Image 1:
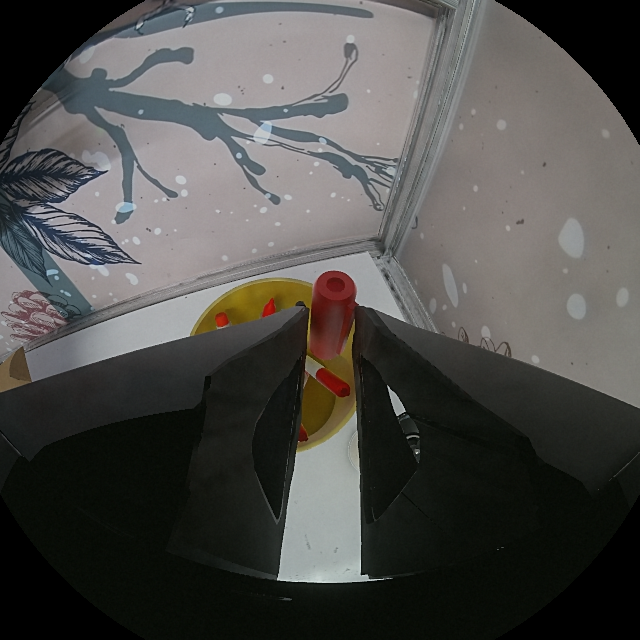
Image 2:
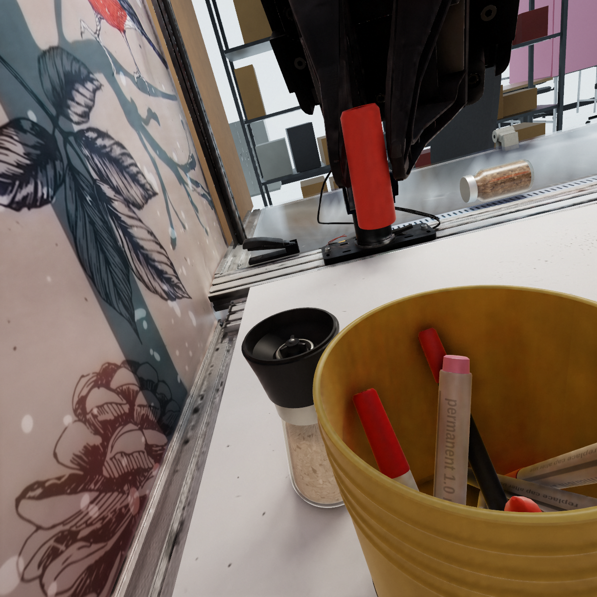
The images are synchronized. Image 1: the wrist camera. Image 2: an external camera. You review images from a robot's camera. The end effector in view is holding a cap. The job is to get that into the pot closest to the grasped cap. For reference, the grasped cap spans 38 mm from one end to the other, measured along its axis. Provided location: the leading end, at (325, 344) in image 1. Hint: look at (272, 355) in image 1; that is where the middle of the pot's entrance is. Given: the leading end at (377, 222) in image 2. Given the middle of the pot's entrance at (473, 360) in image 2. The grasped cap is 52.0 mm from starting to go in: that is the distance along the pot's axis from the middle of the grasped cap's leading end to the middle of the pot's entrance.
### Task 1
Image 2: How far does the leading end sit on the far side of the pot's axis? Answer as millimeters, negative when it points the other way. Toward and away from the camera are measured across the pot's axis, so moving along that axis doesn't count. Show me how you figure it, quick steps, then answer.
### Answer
Image 2: leading end at (377, 222), pot at (473, 360)
Image 1: leading end at (325, 344), pot at (272, 355)
Let g be the gap along the axis, d the offset away from image 2's camera, and s the offset to the right in image 2
s ≈ -27.3 mm
In image 2 it looks 48.3 mm out along the axis: 0.79 g + 0.6 d + 0.07 s = 48.3
In image 1 it looks -2.6 mm out along the axis: 0.35 g - 0.89 d + 0.29 s = -2.6
Solving: g = 52.4 mm, d = 14.6 mm
So: +14.6
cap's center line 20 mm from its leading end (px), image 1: (329, 318)
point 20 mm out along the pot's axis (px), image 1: (268, 343)
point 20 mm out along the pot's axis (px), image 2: (470, 312)
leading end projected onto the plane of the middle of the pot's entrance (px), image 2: (396, 342)
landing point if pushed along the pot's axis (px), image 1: (318, 377)
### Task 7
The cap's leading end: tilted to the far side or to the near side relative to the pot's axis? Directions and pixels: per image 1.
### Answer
near side
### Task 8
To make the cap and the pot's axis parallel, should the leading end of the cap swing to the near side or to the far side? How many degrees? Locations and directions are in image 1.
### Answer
3° to the far side
